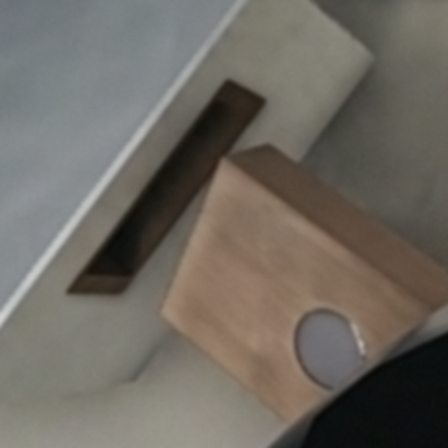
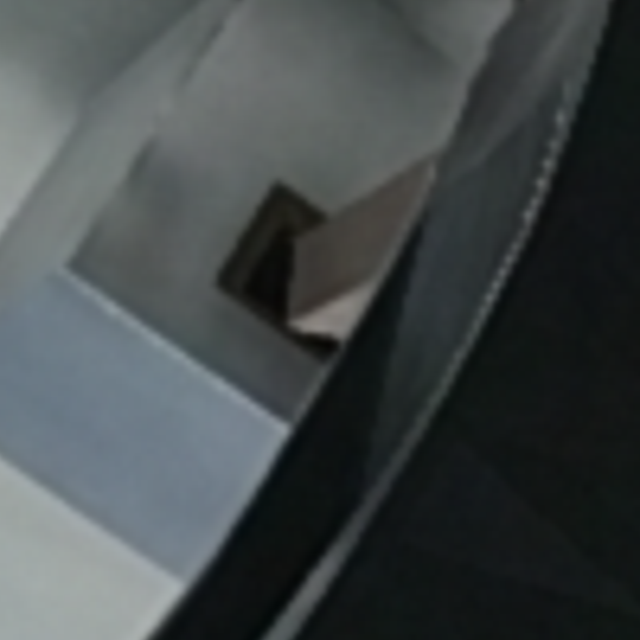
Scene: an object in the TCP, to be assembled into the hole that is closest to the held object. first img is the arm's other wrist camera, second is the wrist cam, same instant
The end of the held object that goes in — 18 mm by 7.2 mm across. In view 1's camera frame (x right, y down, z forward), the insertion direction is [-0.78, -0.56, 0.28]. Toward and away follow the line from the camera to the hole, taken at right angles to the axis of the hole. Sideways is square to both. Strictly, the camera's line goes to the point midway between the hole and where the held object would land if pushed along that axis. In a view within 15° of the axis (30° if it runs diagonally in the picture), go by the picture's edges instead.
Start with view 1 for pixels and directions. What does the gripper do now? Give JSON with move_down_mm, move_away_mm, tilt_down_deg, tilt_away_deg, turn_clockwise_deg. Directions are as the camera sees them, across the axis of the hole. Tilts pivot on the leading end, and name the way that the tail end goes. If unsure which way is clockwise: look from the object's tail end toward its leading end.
{"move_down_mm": -0.2, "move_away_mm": 0.0, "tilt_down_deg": 2, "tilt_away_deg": 5, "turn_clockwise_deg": 25}
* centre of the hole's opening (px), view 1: (172,191)
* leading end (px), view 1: (212,227)
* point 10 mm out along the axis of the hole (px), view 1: (249,255)
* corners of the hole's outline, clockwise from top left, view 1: (216,99), (251,115), (130,276), (84,274)
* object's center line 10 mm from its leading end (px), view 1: (292,288)
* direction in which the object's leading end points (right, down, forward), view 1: [-0.79, -0.50, 0.35]
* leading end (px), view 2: (398,302)
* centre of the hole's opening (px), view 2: (365,317)
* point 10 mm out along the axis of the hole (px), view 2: (422,288)
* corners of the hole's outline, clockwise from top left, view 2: (292,203), (485,341), (439,429), (240,290)
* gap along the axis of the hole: 5 mm
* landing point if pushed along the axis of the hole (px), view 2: (367,318)
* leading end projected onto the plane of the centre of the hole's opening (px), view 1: (171,192)
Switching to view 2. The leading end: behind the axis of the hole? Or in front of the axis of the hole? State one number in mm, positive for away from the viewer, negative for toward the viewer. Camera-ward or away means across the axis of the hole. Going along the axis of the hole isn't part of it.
0
